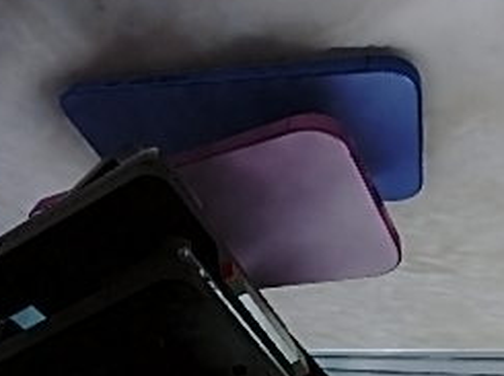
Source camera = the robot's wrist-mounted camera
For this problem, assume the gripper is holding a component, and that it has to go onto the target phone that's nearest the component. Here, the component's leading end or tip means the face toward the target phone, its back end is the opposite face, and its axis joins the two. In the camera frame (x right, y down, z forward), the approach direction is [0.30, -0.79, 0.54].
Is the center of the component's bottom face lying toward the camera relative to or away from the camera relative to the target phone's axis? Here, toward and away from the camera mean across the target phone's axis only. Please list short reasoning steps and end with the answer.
Leading end at (195, 225), target phone at (225, 146)
Gap along the axis ≈ 31.1 mm
Pushed straight on, it lands at (216, 166)
Its miss has a component of 21.9 px away from the camera
Scale that way ≈ 1.31 px/mm
Offset = 21.9 / 1.31 = 16.7 mm
So: away

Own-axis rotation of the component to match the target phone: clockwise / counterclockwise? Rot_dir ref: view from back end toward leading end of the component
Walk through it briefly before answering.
Across its leading end, its midline runs from (145, 163) to (236, 278)
Matched to the target phone, that would run from (165, 159) to (218, 279)
So it's rolled about 15° counterclockwise
So: clockwise

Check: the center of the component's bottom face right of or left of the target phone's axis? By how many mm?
left, 1.0 mm

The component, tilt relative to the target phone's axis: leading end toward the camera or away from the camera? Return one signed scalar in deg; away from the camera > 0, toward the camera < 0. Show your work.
If it were straight, the component would be seen about 65° from end-on
It's seen about 52° from end-on
Its back end leans 65 - 52 = 13° toward the camera, so its leading end points away from the camera
So: 13

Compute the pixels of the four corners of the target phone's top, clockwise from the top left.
(46, 93), (421, 66), (422, 205), (123, 188)

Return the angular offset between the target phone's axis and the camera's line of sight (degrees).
54 deg
